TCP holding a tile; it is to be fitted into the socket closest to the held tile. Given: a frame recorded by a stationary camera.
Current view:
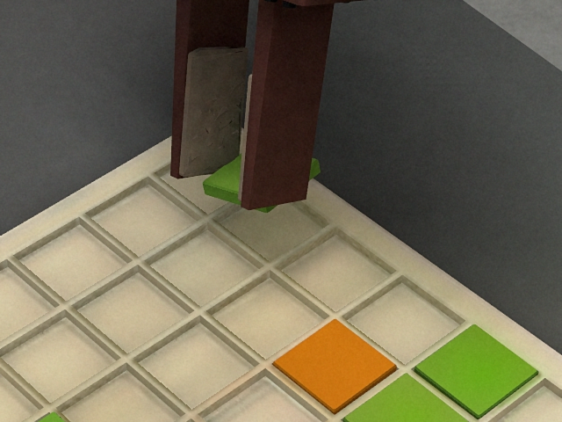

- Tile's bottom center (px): [262, 182]
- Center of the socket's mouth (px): [272, 220]
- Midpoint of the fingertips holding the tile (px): [237, 184]
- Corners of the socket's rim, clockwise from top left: [212, 218], [275, 179], [331, 222], [269, 263]
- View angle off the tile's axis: 60°
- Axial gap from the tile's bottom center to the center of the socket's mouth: 19.3 mm
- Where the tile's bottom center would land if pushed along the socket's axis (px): [262, 227]

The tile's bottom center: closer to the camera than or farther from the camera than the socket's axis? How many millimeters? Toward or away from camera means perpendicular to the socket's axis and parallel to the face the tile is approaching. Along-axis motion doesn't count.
3.1 mm closer

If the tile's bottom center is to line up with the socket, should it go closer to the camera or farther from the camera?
Farther

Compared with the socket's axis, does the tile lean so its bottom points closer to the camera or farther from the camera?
Closer

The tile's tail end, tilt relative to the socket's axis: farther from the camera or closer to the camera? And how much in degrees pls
12° farther

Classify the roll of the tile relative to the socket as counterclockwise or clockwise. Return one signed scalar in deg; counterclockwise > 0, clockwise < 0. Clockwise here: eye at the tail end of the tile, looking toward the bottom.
9

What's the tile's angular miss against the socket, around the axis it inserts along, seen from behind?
9 degrees counterclockwise

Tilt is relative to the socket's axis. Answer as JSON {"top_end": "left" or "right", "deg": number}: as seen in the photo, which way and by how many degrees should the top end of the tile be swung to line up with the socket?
{"top_end": "right", "deg": 10}

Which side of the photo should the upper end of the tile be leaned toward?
The right.
